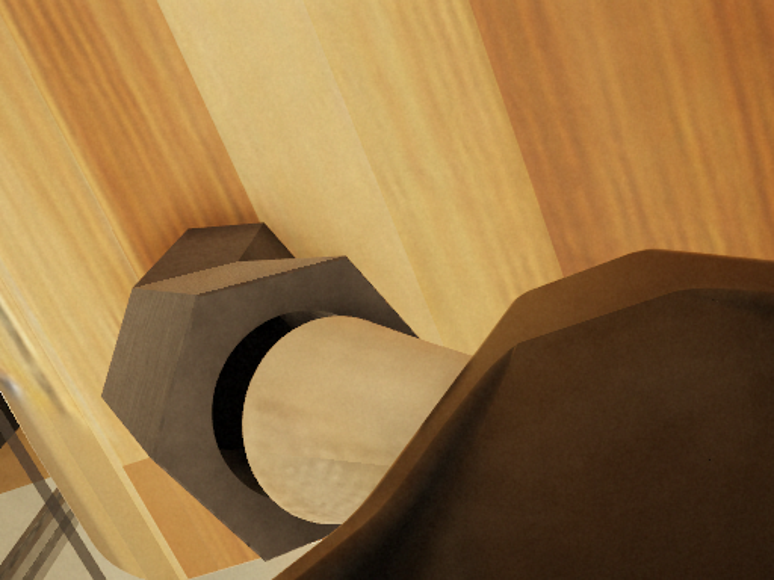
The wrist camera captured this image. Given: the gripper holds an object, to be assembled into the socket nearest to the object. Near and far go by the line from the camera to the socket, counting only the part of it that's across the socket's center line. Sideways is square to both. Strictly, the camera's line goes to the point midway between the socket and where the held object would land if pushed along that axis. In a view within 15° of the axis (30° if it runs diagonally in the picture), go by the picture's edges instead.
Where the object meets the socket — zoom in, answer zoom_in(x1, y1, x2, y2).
zoom_in(140, 210, 490, 560)
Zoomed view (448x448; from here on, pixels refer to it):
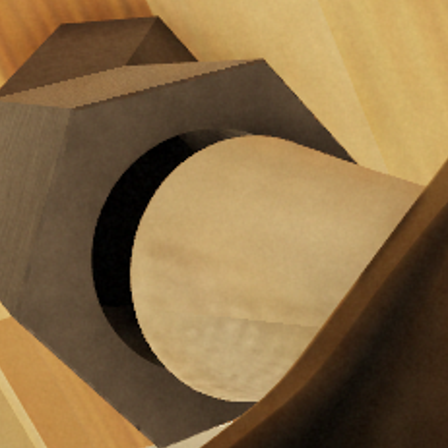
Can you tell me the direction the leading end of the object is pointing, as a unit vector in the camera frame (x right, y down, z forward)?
[-0.50, 0.06, 0.87]
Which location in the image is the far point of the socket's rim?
[316, 294]
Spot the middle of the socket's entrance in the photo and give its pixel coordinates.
[214, 251]
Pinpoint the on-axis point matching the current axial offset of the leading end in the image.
[249, 266]
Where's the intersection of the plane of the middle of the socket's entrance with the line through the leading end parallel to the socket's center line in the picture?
[217, 251]
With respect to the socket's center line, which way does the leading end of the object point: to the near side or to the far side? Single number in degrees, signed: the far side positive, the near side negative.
-3
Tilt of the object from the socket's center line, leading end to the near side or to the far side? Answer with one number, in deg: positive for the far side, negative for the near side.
-3
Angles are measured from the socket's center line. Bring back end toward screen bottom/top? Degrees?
Toward screen bottom, 6°
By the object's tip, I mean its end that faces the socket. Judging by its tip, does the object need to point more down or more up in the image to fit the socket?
up
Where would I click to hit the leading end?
[252, 266]
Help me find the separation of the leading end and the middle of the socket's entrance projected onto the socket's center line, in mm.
9.8 mm
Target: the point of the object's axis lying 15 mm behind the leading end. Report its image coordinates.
[334, 280]
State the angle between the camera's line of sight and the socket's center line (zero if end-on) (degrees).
21°
